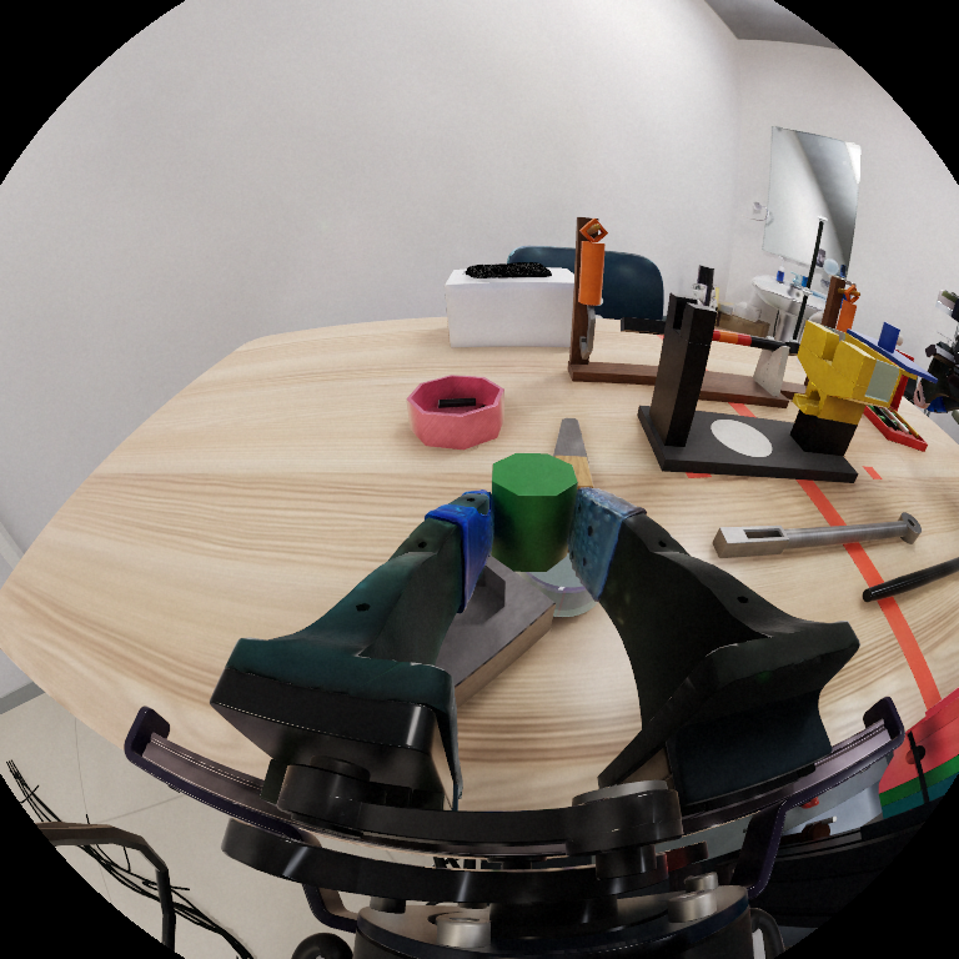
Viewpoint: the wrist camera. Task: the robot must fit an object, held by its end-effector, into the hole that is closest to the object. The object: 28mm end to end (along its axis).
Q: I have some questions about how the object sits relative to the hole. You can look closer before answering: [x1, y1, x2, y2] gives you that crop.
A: [380, 380, 710, 710]
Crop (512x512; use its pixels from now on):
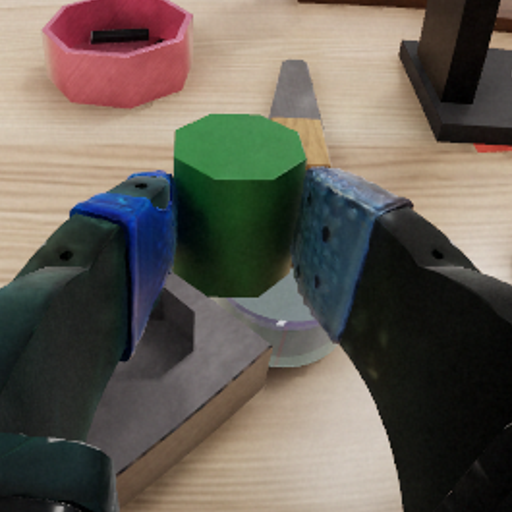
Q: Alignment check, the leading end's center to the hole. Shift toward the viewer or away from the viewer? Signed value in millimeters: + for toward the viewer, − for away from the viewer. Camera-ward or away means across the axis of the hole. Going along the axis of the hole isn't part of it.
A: -3
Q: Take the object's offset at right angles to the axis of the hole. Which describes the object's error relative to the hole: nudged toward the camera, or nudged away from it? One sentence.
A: It's nudged toward the camera.
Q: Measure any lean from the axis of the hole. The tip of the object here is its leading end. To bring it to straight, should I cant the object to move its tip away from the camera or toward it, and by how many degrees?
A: Tip away from the camera, 7°
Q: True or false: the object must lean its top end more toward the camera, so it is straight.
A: True
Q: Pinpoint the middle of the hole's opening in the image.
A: (136, 329)
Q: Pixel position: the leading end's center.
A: (230, 258)
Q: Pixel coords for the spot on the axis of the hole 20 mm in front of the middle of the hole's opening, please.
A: (131, 278)
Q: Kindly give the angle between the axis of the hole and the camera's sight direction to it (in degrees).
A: 35
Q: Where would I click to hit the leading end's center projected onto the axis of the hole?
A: (129, 249)
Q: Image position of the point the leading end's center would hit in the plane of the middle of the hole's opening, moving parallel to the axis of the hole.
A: (222, 338)
